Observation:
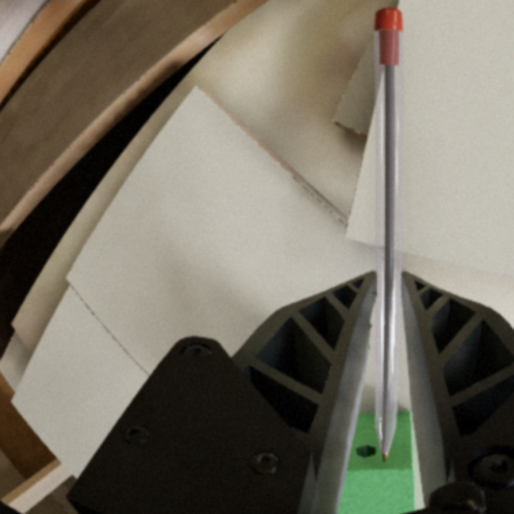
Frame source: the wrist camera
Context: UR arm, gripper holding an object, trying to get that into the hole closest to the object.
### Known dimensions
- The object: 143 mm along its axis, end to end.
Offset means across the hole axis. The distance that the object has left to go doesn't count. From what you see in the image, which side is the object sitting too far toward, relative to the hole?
The right
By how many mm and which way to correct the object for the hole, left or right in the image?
6 mm left
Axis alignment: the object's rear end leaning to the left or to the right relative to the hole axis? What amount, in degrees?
4° right
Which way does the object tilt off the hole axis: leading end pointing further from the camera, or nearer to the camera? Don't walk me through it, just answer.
Further
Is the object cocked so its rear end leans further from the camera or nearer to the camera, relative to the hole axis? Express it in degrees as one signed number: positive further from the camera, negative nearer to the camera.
-12
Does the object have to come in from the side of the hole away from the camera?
No
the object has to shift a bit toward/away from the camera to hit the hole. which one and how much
away, 9 mm
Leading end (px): (384, 461)
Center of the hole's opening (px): (365, 451)
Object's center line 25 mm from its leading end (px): (386, 412)
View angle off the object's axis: 41°
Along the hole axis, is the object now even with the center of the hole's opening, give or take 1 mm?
Yes
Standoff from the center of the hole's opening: 1 mm
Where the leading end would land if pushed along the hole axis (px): (384, 463)
